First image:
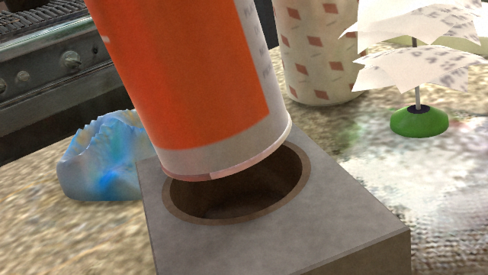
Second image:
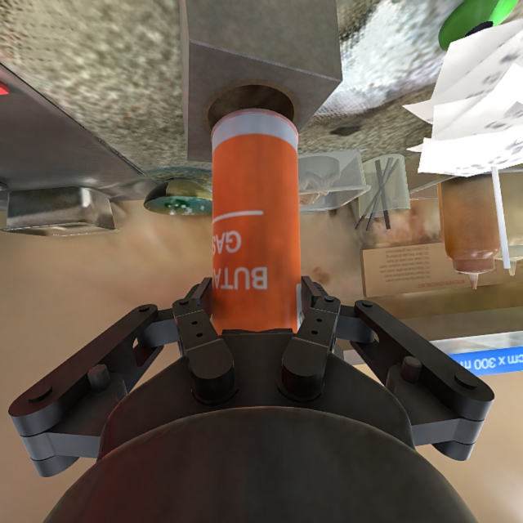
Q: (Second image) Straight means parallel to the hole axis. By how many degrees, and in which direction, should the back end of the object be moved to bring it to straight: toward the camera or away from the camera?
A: 5°, away from the camera
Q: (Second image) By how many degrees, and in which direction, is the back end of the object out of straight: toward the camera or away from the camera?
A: 5°, toward the camera
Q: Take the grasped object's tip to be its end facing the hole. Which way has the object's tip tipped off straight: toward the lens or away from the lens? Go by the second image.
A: Away from the lens, by 5°.
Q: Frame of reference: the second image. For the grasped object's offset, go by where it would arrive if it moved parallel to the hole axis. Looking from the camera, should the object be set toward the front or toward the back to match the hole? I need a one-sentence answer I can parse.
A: It should be set toward the back.
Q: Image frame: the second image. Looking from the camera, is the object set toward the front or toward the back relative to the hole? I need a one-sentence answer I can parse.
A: It is set toward the front.
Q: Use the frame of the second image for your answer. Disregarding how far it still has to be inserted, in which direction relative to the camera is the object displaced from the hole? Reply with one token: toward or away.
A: toward
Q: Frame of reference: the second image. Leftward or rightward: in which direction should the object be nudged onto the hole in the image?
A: Leftward
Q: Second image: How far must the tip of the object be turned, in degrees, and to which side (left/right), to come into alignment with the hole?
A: 4 degrees, left
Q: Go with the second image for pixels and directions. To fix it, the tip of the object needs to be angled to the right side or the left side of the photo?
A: It needs to be angled to the left side.
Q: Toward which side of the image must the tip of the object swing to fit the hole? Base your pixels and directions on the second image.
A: Left
